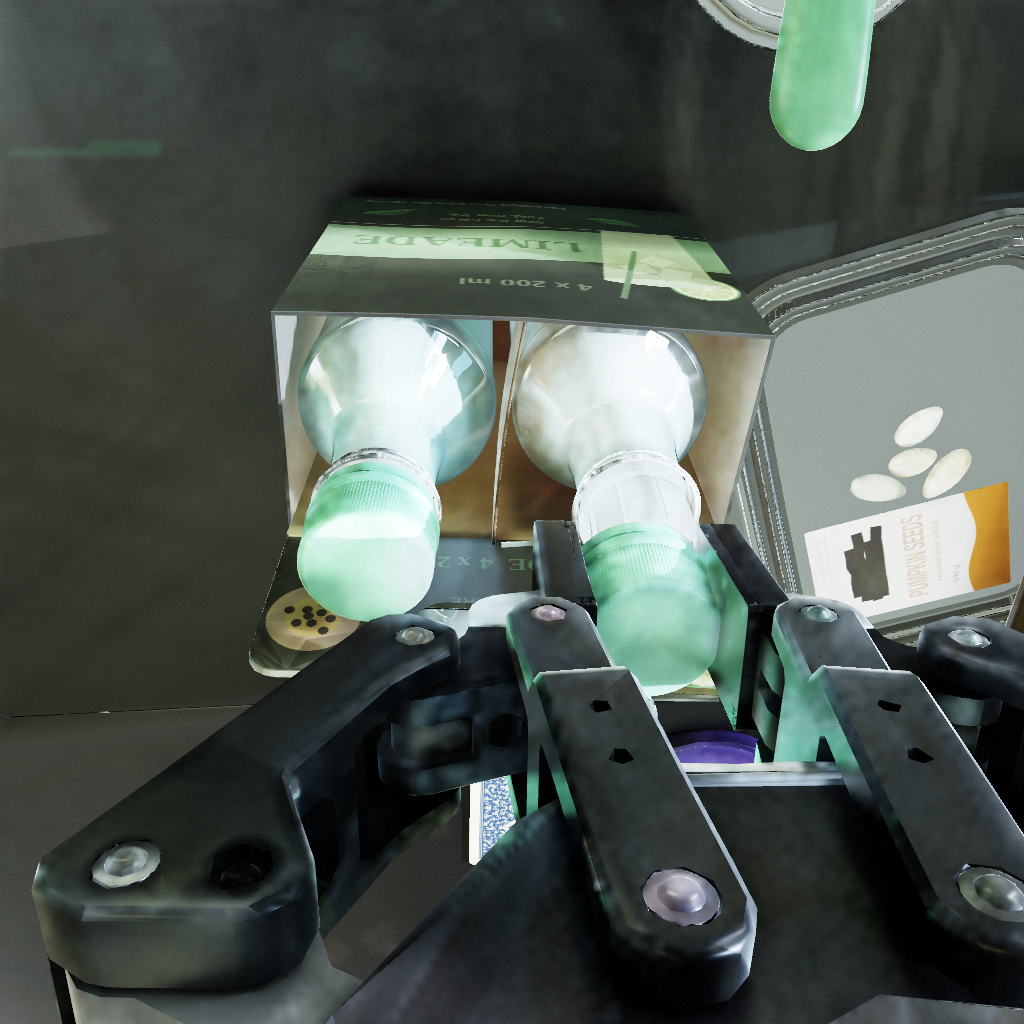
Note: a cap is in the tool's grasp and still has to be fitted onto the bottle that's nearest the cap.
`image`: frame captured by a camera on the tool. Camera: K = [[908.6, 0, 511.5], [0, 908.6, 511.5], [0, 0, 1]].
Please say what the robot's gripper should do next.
Move the cap 3.5 mm right. Then push it straight on.

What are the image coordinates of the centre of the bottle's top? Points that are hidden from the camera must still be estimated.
(649, 562)

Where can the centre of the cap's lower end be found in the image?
(633, 578)

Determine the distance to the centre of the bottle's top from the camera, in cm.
17.2 cm

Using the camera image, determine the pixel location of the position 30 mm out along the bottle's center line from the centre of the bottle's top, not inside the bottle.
(677, 672)

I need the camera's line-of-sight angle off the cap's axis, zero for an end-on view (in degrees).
36 deg

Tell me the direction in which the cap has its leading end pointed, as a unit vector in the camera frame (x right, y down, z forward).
[-0.03, -0.50, 0.86]

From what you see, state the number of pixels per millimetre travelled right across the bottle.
5.4

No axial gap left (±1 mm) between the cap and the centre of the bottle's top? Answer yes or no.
no

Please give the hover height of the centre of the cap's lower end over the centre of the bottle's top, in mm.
3.2 mm

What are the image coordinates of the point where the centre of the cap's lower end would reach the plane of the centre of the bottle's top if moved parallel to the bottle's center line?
(631, 568)
